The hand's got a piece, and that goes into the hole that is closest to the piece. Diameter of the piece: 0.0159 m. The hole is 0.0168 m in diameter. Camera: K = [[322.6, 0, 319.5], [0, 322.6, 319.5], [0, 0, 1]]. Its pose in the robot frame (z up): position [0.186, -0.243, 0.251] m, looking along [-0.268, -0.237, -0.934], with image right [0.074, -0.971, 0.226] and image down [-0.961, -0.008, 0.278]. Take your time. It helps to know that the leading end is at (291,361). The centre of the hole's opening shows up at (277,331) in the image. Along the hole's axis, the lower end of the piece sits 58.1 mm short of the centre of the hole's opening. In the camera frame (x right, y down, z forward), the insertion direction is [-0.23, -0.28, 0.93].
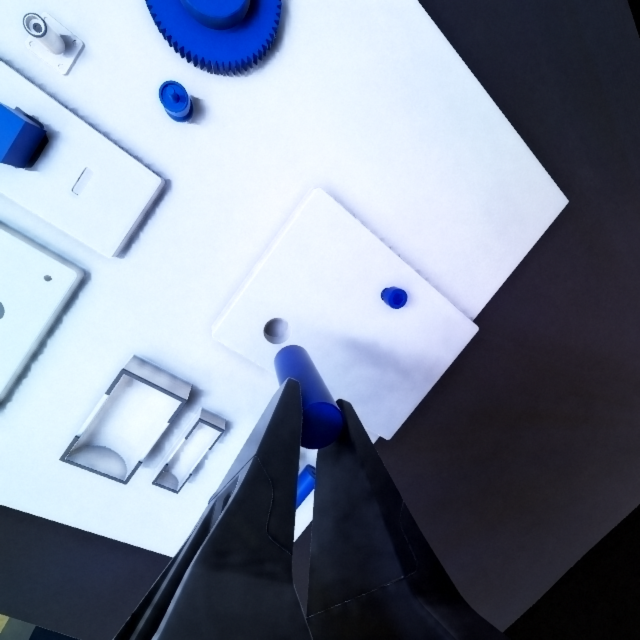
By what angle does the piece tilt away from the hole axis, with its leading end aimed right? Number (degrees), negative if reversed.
-1

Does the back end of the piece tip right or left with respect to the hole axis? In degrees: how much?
right, 1 degree

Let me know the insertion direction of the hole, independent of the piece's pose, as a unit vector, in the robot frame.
[0.00, 0.00, -1.00]

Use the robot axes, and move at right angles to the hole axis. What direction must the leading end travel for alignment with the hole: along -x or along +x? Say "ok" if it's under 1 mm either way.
-x

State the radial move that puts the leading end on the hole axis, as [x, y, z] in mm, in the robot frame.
[-5.1, 0.1, 0.0]

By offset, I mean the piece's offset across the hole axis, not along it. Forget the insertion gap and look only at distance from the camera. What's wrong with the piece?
Too close to the camera.

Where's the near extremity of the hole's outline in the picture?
(273,318)

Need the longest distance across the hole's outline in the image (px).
28 px

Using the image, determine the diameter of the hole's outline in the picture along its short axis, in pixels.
26 px

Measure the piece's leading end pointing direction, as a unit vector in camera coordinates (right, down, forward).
[-0.24, -0.27, 0.93]

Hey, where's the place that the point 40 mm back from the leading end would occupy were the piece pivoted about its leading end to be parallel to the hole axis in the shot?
(310,411)

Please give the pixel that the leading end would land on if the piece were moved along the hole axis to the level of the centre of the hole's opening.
(278,323)
